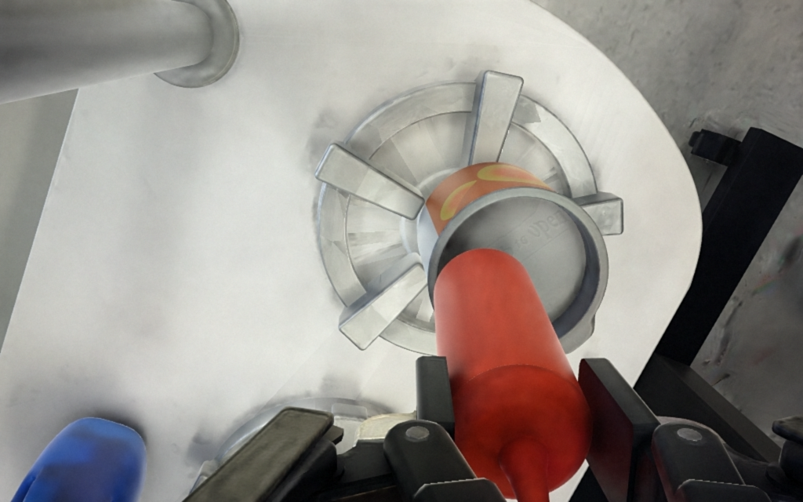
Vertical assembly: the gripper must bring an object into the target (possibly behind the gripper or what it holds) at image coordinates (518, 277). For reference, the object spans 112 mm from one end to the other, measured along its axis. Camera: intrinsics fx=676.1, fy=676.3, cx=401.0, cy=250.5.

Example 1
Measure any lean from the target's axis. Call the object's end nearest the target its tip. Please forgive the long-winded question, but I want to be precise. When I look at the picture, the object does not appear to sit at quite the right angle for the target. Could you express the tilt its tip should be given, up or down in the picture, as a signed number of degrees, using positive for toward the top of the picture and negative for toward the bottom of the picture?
-2°
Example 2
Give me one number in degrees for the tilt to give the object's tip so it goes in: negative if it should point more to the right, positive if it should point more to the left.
+6°
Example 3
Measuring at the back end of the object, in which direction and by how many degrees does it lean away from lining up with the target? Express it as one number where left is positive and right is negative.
+6°
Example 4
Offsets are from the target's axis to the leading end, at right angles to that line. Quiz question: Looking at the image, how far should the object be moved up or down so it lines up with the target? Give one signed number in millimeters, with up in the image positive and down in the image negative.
+2.8 mm
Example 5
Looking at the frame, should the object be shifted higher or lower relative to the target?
Higher
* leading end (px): (482, 293)
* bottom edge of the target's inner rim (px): (514, 351)
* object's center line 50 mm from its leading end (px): (499, 362)
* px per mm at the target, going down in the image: 2.6
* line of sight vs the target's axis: 24°
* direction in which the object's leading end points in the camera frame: [0.02, -0.32, 0.95]
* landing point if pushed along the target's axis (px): (478, 285)
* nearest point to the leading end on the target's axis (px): (524, 284)
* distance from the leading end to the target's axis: 14.9 mm
